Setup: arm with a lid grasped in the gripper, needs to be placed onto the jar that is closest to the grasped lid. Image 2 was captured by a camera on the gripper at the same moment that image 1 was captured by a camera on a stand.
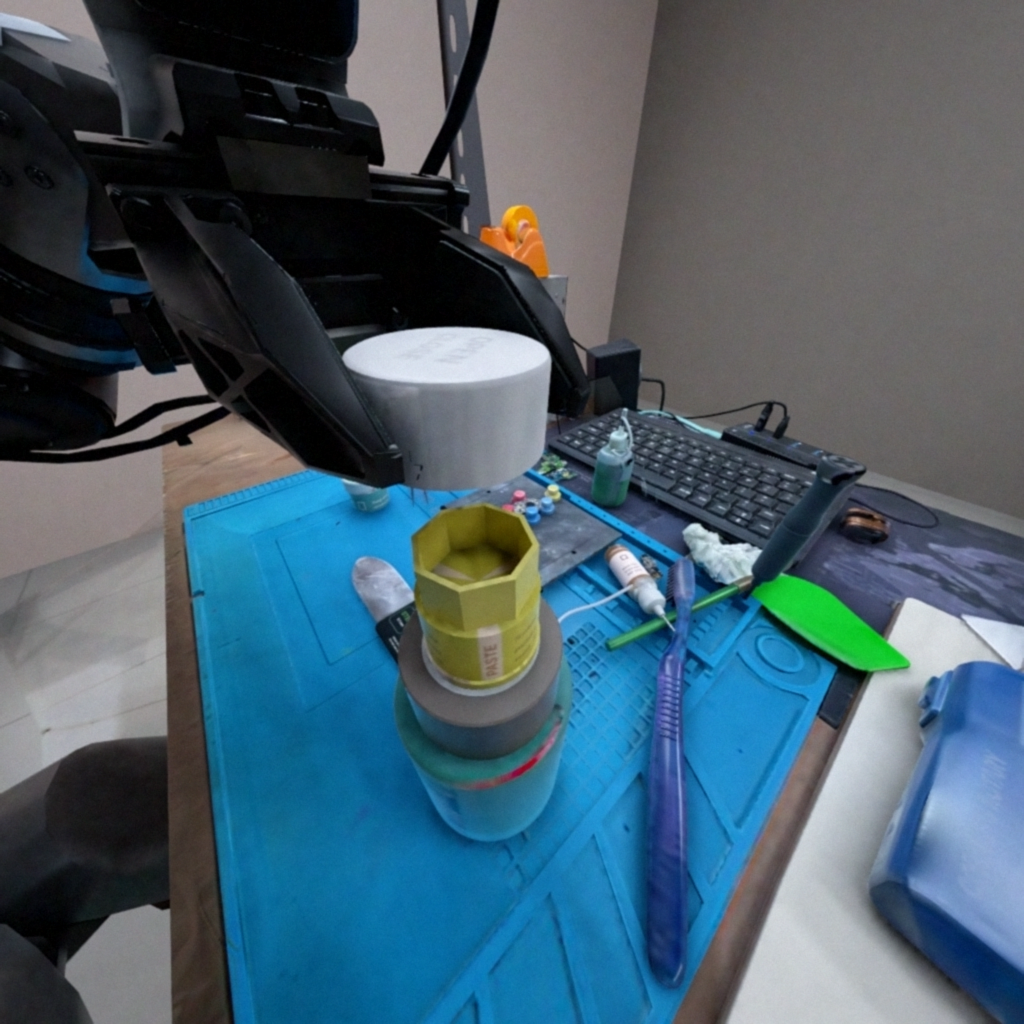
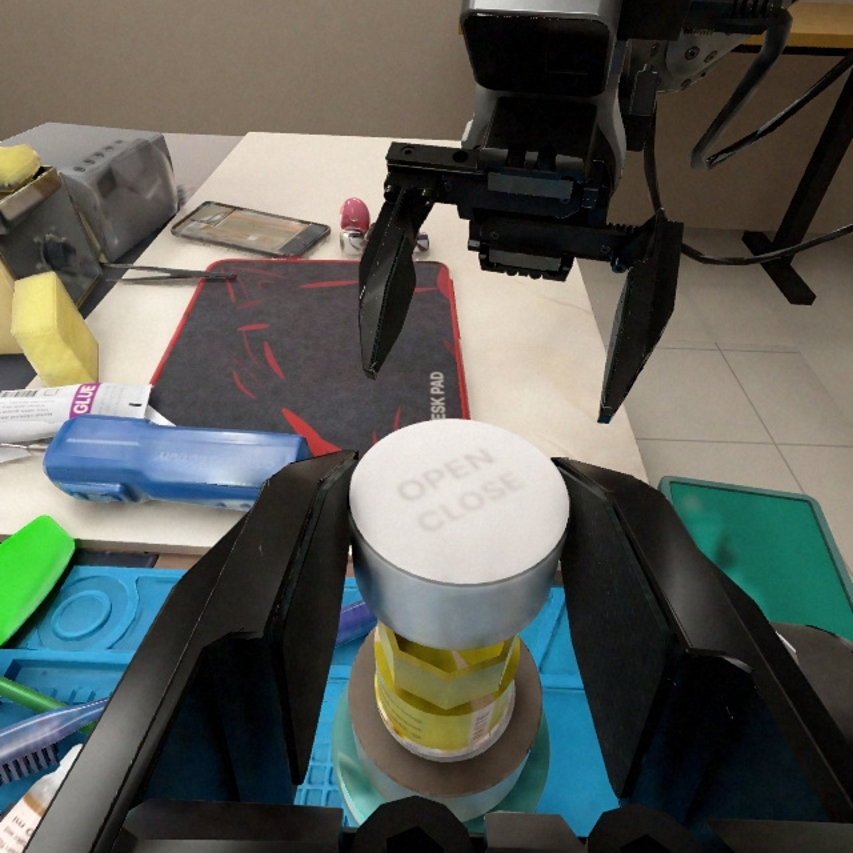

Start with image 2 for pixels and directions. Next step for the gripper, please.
Tilt the lid's rear end 2.1° toward the camera, pivoting on its bottom. Shift the lid 3.7 mm away from the camera. Then guide it straight on.

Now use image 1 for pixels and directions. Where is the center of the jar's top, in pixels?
x=474, y=540

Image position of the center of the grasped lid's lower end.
x=457, y=441

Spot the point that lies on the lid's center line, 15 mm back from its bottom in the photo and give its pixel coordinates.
x=450, y=362

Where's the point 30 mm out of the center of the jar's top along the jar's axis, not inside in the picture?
x=462, y=417

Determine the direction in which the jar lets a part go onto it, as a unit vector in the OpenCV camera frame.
[0.01, 0.80, 0.60]

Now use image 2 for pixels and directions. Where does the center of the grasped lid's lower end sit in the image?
x=452, y=555

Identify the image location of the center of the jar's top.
x=450, y=606

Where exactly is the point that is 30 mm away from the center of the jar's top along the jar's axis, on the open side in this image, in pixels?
x=458, y=516

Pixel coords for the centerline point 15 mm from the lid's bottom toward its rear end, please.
x=458, y=498

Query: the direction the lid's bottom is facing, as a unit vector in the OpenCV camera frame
[-0.02, 0.75, 0.66]

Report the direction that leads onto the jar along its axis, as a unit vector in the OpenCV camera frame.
[-0.02, 0.73, 0.68]

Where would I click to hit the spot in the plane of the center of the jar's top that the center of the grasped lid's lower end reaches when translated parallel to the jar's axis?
x=446, y=622

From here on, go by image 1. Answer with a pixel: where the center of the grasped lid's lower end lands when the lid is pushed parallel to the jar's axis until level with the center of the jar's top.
x=467, y=531
